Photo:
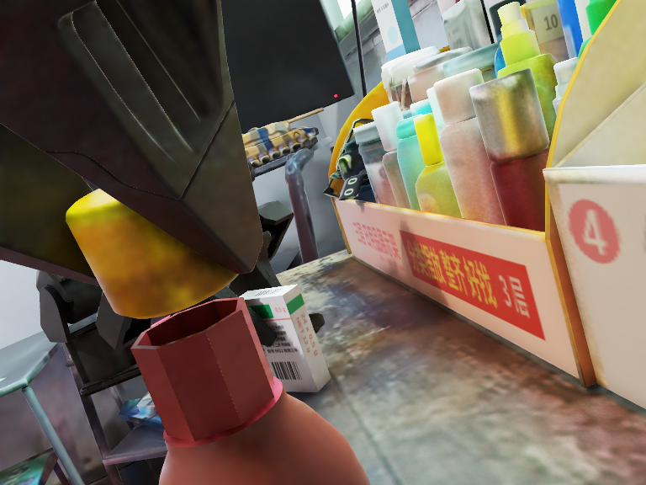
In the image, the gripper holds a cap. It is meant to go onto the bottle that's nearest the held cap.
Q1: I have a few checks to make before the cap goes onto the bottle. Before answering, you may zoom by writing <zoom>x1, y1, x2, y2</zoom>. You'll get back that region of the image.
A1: <zoom>110, 150, 340, 380</zoom>
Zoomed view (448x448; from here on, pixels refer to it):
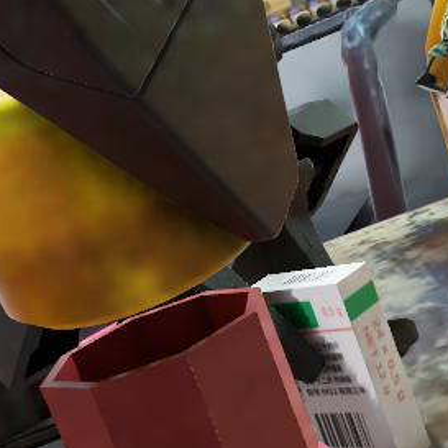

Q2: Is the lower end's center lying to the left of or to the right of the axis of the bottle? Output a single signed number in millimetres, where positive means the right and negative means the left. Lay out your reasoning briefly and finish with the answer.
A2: Lower end at [146, 259], bottle at [154, 334]
Gap along the axis ≈ 9.0 mm
Pushed straight on, it lands at [173, 325]
Its miss has a component of 20.3 px to the right
Scale that way ≈ 8.37 px/mm
Offset = 20.3 / 8.37 = 2.4 mm
=> 2.4

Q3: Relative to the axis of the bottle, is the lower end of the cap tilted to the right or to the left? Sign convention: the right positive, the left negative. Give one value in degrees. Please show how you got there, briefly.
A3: Lower end at [146, 259]
10 mm back along its center line: [113, 187]
If it were straight, that would be at [117, 183]
The difference has a component of 4.6 px to the left
At about 8.6 px/mm, that's 4.6 / 8.6 = 0.5 mm
Its rear end leans asin(0.5 / 10) = 3° that way, so its lower end points to the right
=> 3

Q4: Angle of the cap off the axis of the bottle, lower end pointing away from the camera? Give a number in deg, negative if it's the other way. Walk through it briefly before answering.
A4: If it were straight, the cap would be seen about 80° from end-on
It's seen about 70° from end-on
Its rear end leans 80 - 70 = 10° nearer to the camera, so its lower end points further from the camera
=> 10

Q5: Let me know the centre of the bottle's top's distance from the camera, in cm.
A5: 13.3 cm

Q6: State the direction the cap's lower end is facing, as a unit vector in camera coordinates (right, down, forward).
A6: [0.30, 0.88, 0.36]
